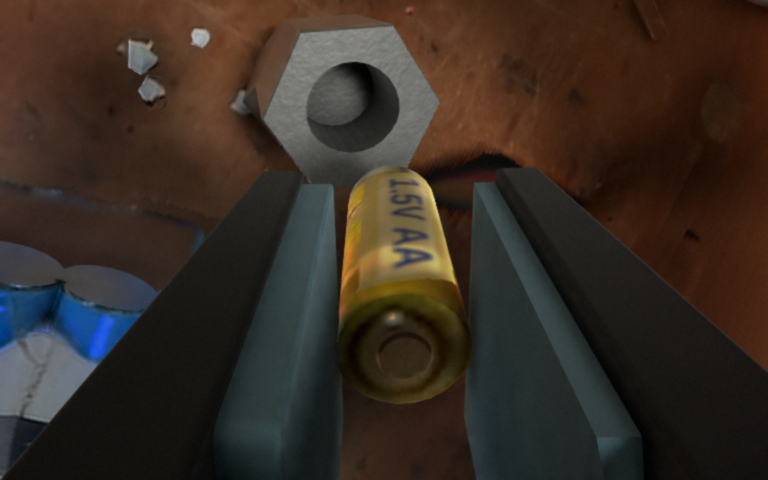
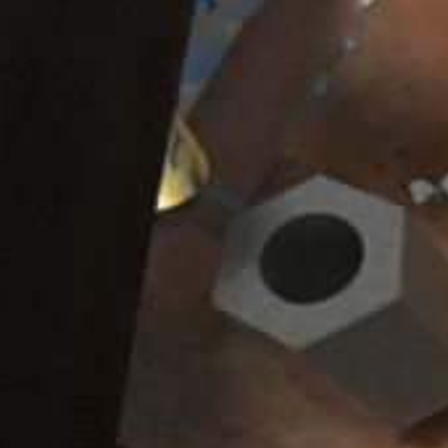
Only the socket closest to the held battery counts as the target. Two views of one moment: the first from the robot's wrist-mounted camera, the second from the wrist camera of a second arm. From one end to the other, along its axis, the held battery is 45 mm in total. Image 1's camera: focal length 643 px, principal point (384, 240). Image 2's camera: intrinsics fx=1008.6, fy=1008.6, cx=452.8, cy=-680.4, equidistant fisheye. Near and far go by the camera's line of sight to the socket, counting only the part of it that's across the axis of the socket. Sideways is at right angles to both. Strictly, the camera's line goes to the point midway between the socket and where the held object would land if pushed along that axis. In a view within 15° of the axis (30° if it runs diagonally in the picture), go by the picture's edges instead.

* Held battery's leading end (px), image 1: (391, 205)
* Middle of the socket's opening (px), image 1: (353, 110)
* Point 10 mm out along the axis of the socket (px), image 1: (362, 120)
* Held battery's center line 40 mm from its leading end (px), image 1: (403, 332)
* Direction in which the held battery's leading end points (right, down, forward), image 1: [-0.02, -0.39, 0.92]
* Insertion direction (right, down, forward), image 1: [-0.21, -0.36, 0.91]
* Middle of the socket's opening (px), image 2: (308, 257)
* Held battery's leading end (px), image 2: (165, 179)
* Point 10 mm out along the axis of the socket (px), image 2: (282, 230)
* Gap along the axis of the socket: 2.8 cm
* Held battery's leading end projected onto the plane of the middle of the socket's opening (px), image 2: (246, 263)
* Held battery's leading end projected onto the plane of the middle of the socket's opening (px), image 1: (361, 162)
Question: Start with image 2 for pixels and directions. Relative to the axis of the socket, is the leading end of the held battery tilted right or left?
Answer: Left
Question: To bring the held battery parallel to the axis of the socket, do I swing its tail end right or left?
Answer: Left
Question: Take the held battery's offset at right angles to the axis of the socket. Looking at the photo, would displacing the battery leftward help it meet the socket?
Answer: No
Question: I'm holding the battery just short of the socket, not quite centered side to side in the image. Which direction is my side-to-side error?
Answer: Leftward.
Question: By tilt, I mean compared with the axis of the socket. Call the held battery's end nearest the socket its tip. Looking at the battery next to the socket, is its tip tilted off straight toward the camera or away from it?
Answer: Its tip is tilted off toward the camera.
